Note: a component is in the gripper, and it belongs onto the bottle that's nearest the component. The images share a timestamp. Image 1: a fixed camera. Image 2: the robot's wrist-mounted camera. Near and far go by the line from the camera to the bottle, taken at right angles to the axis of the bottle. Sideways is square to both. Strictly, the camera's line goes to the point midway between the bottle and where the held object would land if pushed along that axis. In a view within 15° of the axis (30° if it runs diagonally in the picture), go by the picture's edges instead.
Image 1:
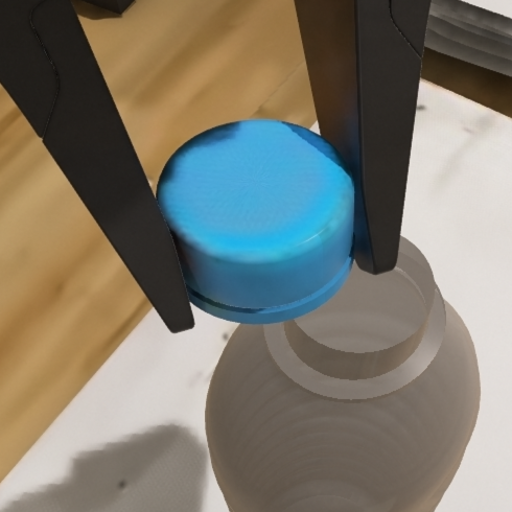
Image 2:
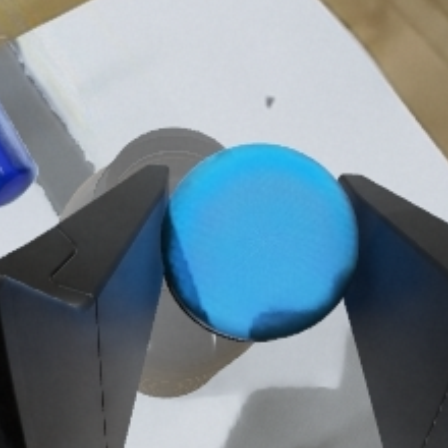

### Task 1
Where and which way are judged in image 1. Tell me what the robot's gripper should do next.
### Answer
Tilt the component's tail end 6° toward the viewer, pivoting on its bottom. Move the component 16.4 mm to the right and 7.1 mm toward the viewer. Then slide it straight on.
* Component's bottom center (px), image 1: (261, 248)
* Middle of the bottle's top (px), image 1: (360, 285)
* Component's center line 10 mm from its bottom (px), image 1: (257, 208)
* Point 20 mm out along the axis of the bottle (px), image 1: (361, 216)
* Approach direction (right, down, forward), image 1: [-0.05, 0.52, 0.86]
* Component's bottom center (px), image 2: (251, 252)
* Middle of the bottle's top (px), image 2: (176, 190)
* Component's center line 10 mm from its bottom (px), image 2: (259, 244)
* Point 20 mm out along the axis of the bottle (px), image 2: (184, 150)
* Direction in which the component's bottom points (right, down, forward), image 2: [-0.05, 0.34, 0.94]
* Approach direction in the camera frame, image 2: [-0.11, 0.41, 0.90]
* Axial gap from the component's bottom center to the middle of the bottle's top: 3.1 mm
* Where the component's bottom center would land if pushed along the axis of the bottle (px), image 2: (248, 256)
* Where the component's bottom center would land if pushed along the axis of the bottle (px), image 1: (263, 258)
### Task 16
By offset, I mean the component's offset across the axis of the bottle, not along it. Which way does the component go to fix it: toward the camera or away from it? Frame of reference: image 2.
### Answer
Away from the camera, 5.6 mm.
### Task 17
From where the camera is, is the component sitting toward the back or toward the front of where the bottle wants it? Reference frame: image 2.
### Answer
front
